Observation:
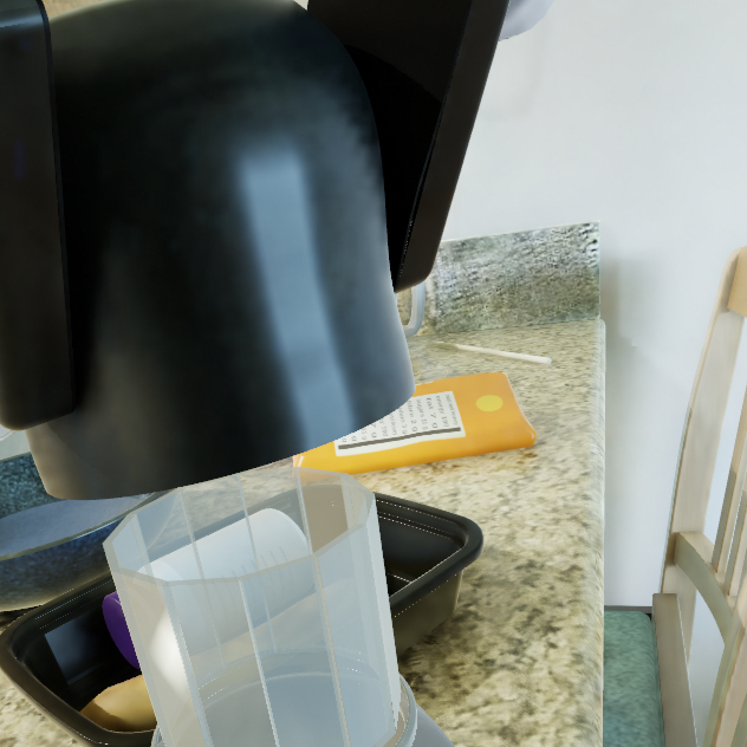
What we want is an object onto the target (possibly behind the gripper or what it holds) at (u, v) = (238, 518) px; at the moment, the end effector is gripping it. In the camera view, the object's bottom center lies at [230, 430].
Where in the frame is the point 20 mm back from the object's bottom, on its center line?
[181, 261]
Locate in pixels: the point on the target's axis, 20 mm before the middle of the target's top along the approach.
[208, 386]
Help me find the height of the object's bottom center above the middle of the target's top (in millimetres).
17.5
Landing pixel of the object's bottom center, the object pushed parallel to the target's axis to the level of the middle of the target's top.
[257, 555]
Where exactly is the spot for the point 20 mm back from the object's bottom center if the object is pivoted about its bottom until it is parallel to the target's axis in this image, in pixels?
[193, 259]
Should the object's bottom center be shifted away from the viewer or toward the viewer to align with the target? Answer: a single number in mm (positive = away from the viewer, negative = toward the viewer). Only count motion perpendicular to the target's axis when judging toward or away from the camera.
+13.9
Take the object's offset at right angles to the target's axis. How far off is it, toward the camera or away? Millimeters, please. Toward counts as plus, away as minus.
+13.9 mm
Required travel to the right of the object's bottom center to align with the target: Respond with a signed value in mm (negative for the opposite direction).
-1.5
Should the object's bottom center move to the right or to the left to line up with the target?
Left
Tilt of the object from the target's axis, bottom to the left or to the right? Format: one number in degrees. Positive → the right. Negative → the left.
+4
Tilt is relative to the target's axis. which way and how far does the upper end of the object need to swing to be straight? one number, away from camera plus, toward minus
-6°
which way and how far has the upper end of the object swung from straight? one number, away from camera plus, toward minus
+6°
